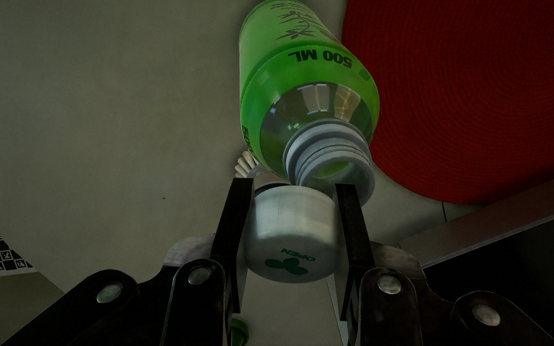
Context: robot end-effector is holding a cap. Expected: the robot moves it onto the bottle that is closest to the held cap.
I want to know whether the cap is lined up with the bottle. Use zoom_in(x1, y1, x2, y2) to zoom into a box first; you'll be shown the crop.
zoom_in(170, 86, 430, 346)
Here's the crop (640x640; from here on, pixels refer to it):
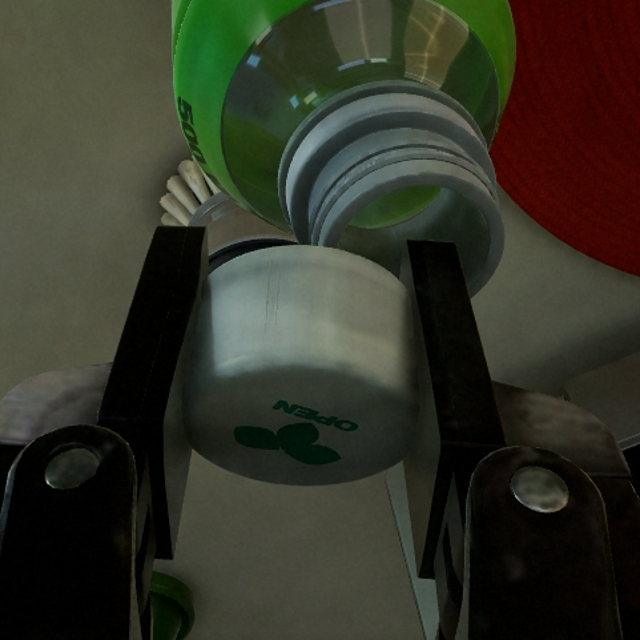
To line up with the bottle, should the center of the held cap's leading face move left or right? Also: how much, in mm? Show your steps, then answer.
Leading end at (302, 315), bottle at (413, 253)
Gap along the axis ≈ 5.8 mm
Pushed straight on, it lands at (297, 288)
Its miss has a component of 121.3 px left
Scale that way ≈ 7.38 px/mm
Offset = 121.3 / 7.38 = 16.4 mm
=> 16.4 mm right
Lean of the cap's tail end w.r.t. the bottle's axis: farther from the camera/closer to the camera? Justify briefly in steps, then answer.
Leading end at (302, 315)
10 mm back along its center line: (300, 380)
If it were straight, that would be at (312, 368)
The difference has a component of 10.9 px farther from the camera
At about 5.98 px/mm, that's 10.9 / 5.98 = 1.8 mm
Its tail end leans asin(1.8 / 10) = 10° that way, so its leading end points closer to the camera
=> Farther
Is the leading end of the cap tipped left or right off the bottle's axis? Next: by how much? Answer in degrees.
11° right
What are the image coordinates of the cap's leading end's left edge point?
(195, 328)
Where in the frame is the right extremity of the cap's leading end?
(416, 302)
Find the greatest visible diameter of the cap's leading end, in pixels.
227
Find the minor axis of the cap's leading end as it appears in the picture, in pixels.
138
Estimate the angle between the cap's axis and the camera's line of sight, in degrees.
53
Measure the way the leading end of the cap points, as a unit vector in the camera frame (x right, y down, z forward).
[0.05, -0.72, 0.69]
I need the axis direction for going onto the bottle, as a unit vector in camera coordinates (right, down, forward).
[-0.09, -0.55, 0.83]
